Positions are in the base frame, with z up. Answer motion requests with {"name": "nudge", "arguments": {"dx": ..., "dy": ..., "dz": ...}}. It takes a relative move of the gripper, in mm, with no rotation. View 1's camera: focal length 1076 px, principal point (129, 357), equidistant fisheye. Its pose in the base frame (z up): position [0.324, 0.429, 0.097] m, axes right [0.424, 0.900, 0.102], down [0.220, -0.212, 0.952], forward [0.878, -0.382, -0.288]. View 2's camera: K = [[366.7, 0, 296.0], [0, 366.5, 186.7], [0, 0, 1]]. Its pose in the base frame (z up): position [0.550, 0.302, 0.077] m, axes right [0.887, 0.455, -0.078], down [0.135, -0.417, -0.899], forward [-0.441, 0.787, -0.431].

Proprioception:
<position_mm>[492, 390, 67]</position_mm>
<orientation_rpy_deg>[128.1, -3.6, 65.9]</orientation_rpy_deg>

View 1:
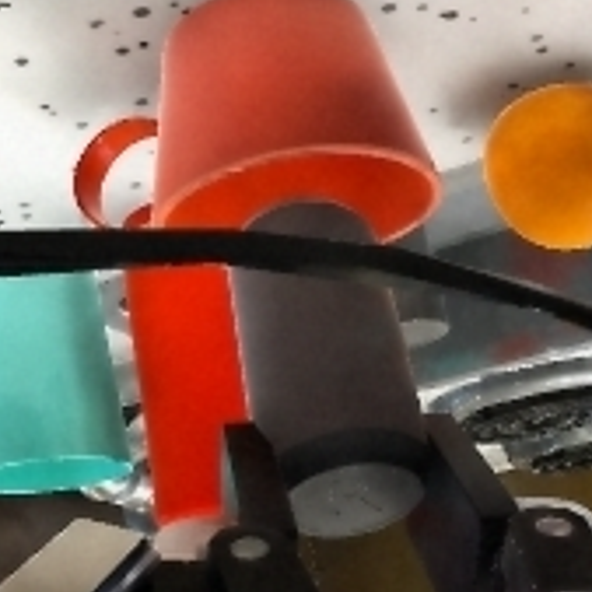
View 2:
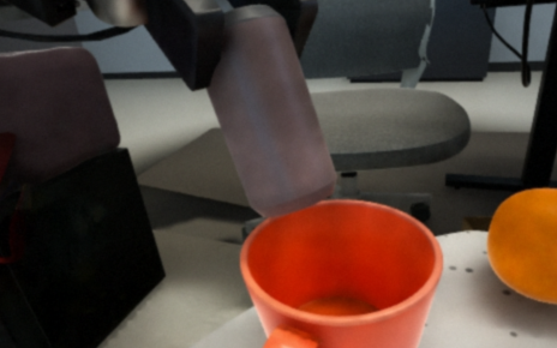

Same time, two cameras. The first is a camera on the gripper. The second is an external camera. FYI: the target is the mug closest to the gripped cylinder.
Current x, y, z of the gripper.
[492, 390, 67]
